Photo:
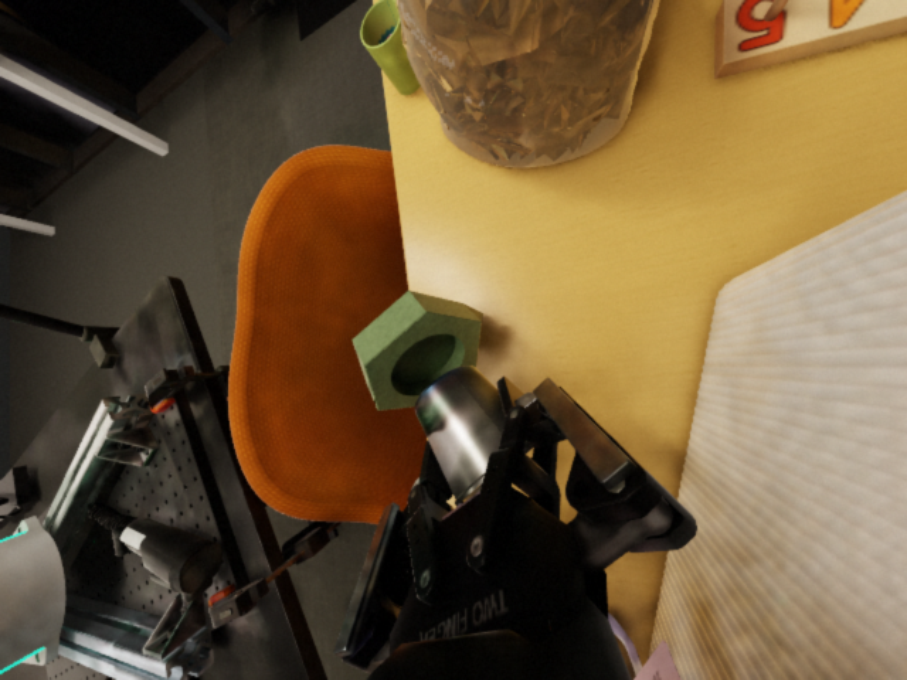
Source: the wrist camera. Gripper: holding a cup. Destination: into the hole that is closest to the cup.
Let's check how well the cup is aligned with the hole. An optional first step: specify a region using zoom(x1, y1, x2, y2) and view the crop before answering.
zoom(370, 270, 560, 460)
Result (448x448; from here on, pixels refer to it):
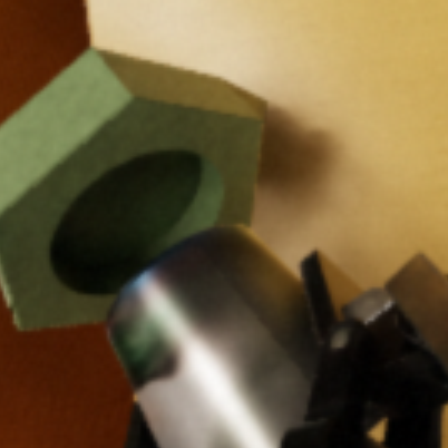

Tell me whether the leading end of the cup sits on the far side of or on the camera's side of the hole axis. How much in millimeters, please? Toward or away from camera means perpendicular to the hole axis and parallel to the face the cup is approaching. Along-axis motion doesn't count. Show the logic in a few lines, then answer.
Leading end at (179, 280), hole at (141, 227)
Gap along the axis ≈ 10.7 mm
Pushed straight in, it lands at (163, 256)
Its miss has a component of 35.7 px away from the camera
Scale that way ≈ 1.91 px/mm
Offset = 35.7 / 1.91 = 18.7 mm
Final answer: 18.7 mm to the far side

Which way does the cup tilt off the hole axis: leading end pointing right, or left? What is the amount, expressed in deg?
1° left

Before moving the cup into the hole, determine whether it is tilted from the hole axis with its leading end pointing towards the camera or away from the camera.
Towards

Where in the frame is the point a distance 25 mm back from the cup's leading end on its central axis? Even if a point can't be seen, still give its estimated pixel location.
(226, 347)

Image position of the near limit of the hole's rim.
(105, 173)

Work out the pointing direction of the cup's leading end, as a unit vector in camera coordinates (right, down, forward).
[-0.55, -0.68, 0.48]

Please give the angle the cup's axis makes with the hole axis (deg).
10
